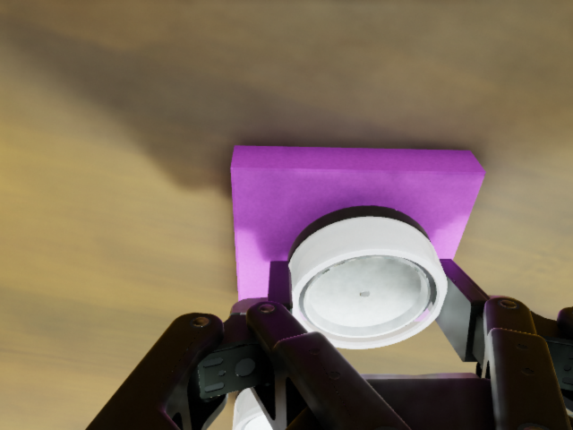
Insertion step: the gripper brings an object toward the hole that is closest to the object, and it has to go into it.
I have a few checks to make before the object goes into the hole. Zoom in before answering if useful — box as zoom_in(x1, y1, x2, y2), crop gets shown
zoom_in(220, 110, 470, 360)
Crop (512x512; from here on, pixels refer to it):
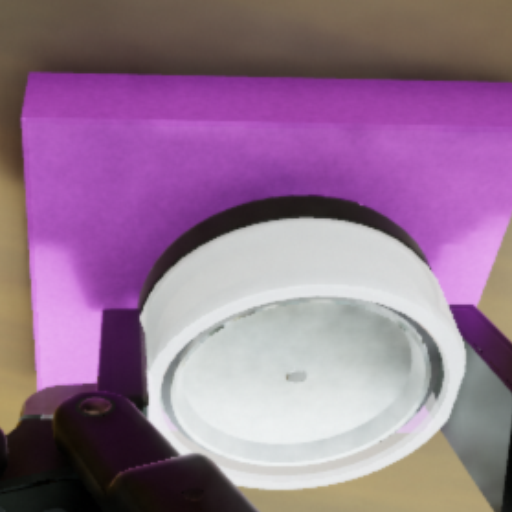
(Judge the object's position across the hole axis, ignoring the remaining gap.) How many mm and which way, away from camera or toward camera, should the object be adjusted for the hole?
11.6 mm away from the camera.
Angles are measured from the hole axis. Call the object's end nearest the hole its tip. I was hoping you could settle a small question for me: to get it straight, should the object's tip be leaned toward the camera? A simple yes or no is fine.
No
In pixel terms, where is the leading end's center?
(282, 306)
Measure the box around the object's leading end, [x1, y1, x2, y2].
[137, 192, 429, 398]
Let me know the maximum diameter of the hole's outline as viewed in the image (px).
284
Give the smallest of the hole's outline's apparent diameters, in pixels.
200
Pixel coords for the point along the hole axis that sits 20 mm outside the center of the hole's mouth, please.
(299, 376)
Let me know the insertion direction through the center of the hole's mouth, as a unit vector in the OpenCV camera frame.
[-0.01, -0.62, 0.79]
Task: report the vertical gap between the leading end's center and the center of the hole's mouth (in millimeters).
11.5
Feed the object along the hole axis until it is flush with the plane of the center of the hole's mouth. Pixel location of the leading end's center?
(274, 268)
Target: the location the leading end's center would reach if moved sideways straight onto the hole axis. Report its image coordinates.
(293, 345)
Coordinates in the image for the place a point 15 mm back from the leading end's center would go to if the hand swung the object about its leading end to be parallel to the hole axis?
(294, 363)
